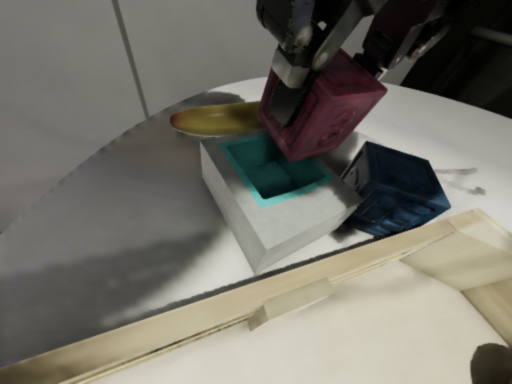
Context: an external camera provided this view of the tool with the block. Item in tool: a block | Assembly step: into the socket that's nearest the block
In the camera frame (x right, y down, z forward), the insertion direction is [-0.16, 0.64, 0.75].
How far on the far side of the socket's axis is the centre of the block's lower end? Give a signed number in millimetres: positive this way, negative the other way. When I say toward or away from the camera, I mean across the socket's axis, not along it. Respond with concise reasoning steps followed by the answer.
Bottom at [296, 132], socket at [275, 161]
Gap along the axis ≈ 9.7 mm
Pushed straight in, it lands at [293, 142]
Its miss has a component of 23.5 px farther from the camera
Scale that way ≈ 0.72 px/mm
Offset = 23.5 / 0.72 = 32.6 mm
Answer: 32.6
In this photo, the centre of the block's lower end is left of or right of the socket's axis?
right
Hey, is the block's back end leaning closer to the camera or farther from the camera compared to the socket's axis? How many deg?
closer, 7 deg
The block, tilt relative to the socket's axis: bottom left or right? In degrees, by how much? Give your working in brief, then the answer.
Bottom at [296, 132]
50 mm back along its center line: [332, 71]
If it were straight, that would be at [321, 63]
The difference has a component of 11.7 px right
At about 1.61 px/mm, that's 11.7 / 1.61 = 7.3 mm
Its back end leans asin(7.3 / 50) = 8° that way, so its bottom points left
Answer: left, 8 deg
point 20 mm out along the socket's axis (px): [282, 139]
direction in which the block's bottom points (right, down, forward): [-0.26, 0.50, 0.83]
